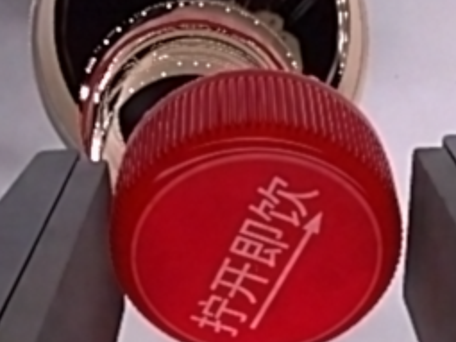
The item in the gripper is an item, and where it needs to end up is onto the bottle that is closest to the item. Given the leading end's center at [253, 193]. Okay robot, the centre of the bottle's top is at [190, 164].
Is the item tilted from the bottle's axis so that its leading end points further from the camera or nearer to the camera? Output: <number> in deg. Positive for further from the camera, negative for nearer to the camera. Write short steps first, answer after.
If it were straight, the item would be seen about 21° from end-on
It's seen about 33° from end-on
Its tail end leans 33 - 21 = 12° further from the camera, so its leading end points nearer to the camera
Answer: -12
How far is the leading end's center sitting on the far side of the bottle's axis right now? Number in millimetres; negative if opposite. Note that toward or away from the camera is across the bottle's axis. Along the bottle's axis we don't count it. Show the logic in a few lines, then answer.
Leading end at [253, 193], bottle at [190, 164]
Gap along the axis ≈ 11.7 mm
Pushed straight on, it lands at [250, 158]
Its miss has a component of 6.5 px nearer to the camera
Scale that way ≈ 7.84 px/mm
Offset = 6.5 / 7.84 = 0.8 mm
Answer: -0.8
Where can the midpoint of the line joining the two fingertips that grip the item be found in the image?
[261, 229]
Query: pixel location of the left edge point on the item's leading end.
[118, 192]
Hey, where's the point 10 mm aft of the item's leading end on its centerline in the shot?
[255, 247]
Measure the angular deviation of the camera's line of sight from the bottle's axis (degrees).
20°
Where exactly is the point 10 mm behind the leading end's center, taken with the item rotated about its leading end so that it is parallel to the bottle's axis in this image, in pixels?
[256, 230]
